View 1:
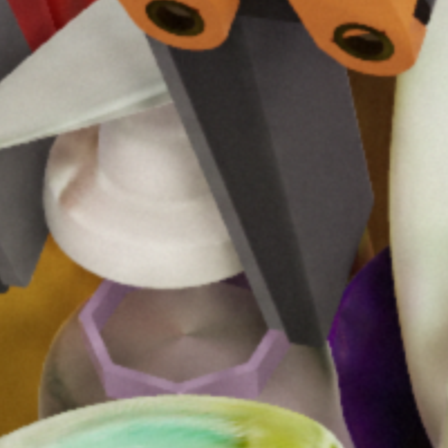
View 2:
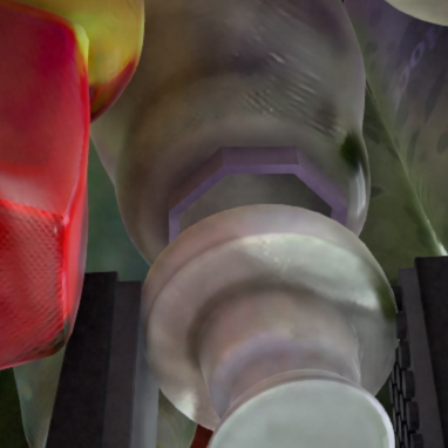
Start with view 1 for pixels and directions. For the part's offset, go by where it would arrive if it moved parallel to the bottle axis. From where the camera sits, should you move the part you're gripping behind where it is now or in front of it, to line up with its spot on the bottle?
In front
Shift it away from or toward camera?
Toward
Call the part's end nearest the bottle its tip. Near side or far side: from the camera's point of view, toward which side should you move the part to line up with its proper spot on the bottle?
Near side
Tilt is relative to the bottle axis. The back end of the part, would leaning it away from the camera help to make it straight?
No
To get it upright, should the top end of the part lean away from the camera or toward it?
toward
